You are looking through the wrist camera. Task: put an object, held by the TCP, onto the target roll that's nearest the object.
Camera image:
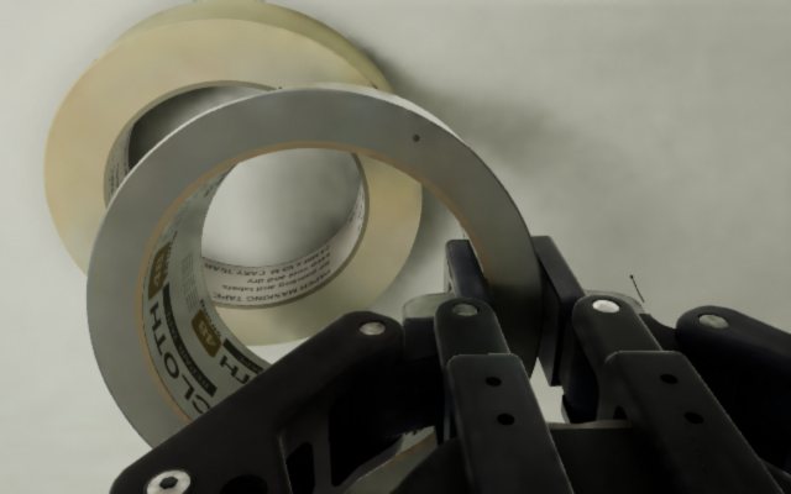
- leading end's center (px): (333, 260)
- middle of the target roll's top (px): (240, 207)
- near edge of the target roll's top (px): (249, 19)
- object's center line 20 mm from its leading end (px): (327, 281)
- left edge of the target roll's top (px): (42, 187)
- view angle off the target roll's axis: 30 degrees
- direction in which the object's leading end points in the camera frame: [-0.02, -0.26, 0.96]
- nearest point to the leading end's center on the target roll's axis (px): (231, 246)
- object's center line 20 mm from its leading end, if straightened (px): (333, 301)
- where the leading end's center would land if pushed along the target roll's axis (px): (332, 220)
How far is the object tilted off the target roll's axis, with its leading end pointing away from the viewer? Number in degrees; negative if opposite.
17
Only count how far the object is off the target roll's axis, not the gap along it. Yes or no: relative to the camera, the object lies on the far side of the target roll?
Yes
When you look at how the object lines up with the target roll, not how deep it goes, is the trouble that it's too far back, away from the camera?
Yes
